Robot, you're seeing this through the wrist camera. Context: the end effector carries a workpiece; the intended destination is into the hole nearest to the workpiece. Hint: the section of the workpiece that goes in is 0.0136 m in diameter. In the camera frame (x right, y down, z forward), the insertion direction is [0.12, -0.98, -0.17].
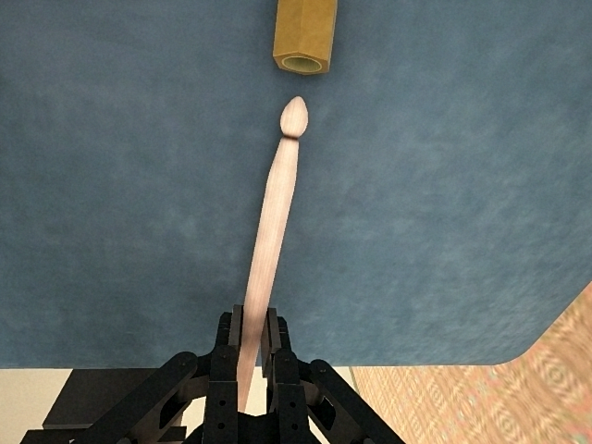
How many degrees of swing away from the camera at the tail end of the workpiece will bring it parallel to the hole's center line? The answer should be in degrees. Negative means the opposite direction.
-10

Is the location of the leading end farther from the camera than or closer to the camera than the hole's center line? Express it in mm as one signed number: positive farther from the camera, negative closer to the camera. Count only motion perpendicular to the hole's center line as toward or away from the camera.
-7.5

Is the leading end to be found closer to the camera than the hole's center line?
yes

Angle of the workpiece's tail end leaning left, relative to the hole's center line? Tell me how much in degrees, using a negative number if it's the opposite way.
5
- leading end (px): [299, 96]
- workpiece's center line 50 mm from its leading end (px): [279, 193]
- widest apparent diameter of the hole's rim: 37 px
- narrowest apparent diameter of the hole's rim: 13 px
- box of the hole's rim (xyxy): [283, 57, 320, 71]
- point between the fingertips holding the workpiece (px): [252, 324]
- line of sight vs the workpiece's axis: 86°
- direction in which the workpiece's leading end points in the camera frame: [0.21, -0.92, -0.33]
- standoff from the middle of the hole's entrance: 16.9 mm
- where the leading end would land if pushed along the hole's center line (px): [303, 59]
